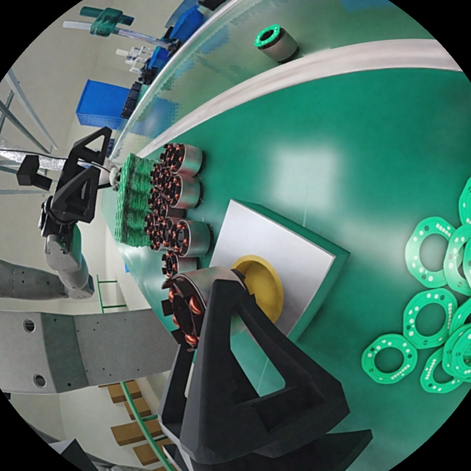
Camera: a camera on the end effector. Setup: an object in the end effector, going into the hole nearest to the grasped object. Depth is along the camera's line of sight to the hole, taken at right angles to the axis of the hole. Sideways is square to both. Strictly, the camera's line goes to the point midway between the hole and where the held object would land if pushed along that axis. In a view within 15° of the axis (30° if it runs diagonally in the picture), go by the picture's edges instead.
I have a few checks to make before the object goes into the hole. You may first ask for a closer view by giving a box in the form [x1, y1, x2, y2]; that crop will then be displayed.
[110, 170, 310, 370]
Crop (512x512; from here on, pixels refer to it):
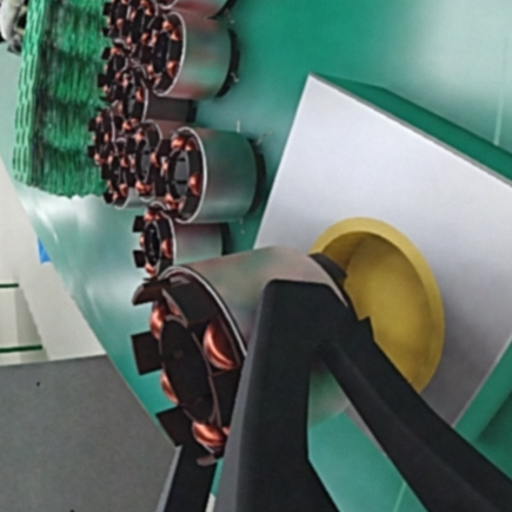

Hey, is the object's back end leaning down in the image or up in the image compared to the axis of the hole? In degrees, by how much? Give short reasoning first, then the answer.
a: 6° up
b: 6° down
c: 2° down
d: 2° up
Leading end at (314, 326)
30 mm back along its center line: (212, 362)
If it were straight, that would be at (210, 349)
The difference has a component of 13.3 px down in the image
At about 4.52 px/mm, that's 13.3 / 4.52 = 2.9 mm
Its back end leans asin(2.9 / 30) = 6° that way, so its leading end points up in the image
Answer: b

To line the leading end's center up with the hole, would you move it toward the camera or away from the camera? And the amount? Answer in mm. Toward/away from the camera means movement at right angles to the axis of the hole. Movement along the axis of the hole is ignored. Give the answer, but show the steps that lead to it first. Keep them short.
Leading end at (314, 326), hole at (362, 314)
Gap along the axis ≈ 21.1 mm
Pushed straight in, it lands at (369, 312)
Its miss has a component of 8.0 px toward the camera
Scale that way ≈ 2.52 px/mm
Offset = 8.0 / 2.52 = 3.2 mm
Answer: Away, 3.2 mm

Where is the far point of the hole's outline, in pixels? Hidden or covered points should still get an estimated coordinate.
(310, 327)

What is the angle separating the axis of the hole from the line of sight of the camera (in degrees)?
45°

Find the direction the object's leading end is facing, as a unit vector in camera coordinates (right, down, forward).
[0.73, -0.07, 0.68]

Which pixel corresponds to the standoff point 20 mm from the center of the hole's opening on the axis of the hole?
(309, 327)
